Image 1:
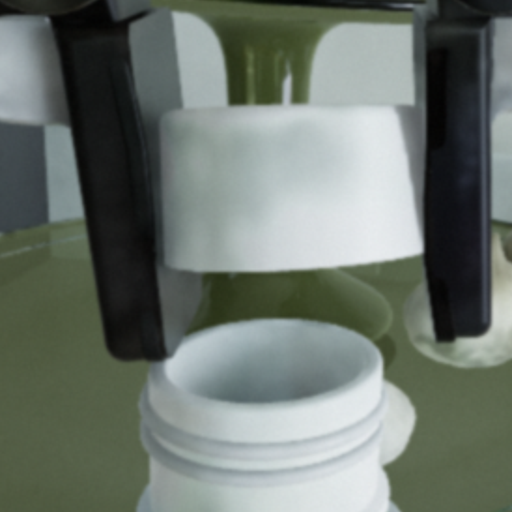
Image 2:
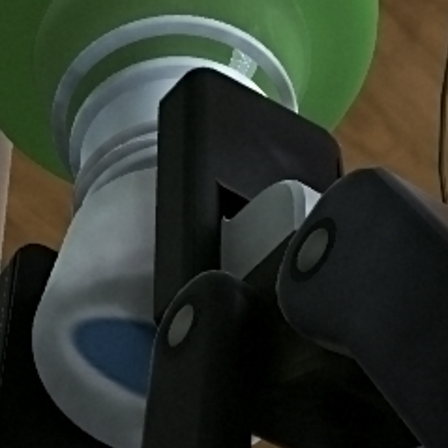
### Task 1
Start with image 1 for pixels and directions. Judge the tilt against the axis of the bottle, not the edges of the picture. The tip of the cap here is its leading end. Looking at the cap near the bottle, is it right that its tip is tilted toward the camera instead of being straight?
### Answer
Yes
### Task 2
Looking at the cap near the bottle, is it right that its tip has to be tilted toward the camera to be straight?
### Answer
No
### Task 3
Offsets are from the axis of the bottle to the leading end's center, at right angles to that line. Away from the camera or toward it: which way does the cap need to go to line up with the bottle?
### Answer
toward
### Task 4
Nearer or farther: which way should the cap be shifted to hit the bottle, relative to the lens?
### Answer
Nearer
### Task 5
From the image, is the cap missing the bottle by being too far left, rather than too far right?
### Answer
No
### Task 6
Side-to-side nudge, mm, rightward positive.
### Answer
-4 mm
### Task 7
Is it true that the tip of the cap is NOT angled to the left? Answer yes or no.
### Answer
yes
